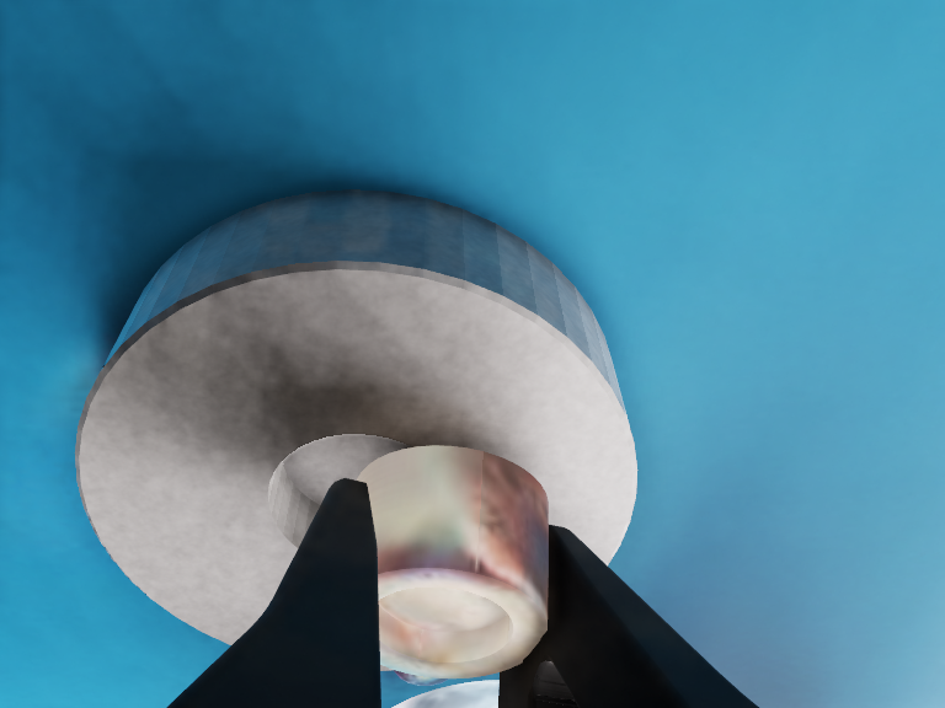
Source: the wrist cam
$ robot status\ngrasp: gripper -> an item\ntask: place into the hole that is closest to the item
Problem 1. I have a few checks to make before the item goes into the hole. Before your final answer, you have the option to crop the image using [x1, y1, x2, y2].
[180, 120, 730, 670]
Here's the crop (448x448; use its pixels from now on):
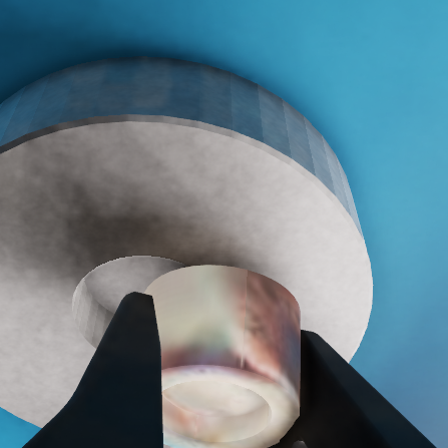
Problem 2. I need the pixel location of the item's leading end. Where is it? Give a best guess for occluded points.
[220, 312]
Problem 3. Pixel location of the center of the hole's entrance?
[148, 314]
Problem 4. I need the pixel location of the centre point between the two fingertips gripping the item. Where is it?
[211, 345]
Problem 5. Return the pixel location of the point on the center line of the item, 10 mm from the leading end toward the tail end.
[215, 378]
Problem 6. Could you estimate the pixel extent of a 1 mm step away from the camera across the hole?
4.8
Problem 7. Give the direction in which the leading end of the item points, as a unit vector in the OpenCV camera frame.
[0.06, -0.74, 0.67]
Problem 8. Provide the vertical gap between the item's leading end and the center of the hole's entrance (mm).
5.6 mm
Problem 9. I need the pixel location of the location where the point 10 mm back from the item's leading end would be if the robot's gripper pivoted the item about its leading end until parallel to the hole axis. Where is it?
[221, 368]
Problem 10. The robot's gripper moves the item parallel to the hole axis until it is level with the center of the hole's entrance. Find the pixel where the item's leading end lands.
[220, 284]
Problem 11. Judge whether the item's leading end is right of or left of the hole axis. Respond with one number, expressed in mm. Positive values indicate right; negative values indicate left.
10.4
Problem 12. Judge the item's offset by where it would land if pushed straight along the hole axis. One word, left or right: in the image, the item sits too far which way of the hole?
right
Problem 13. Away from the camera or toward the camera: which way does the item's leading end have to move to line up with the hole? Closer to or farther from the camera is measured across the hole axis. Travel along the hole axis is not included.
away
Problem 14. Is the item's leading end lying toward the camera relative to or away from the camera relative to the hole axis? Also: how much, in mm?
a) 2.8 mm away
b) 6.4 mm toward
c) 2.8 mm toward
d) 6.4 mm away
b
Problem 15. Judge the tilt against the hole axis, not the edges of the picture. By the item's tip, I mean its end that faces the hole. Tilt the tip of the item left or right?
Left
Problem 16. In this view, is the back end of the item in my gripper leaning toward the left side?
Yes
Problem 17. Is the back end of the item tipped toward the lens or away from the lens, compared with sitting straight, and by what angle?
Away from the lens, 13°
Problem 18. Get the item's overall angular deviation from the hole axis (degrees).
13 deg
